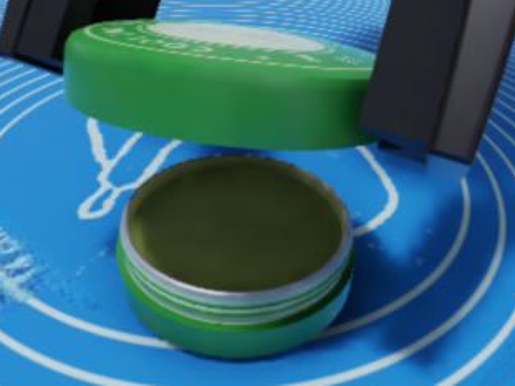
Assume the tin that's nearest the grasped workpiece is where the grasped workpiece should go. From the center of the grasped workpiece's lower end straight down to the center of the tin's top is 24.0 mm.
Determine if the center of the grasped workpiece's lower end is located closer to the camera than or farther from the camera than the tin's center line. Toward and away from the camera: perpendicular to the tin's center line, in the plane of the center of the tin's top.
closer

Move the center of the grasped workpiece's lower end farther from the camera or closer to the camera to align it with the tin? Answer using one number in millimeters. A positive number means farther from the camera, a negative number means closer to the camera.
4

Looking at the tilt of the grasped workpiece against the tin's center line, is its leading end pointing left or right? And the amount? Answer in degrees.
5 degrees left

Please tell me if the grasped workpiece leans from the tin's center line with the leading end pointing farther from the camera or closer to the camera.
closer
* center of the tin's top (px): (236,211)
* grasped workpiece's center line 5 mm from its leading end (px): (232,61)
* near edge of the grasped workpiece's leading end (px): (228,148)
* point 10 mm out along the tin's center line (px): (238,163)
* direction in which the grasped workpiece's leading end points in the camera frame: [-0.13, 0.87, 0.48]
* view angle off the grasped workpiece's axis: 77 degrees
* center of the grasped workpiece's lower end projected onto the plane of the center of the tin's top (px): (226,227)
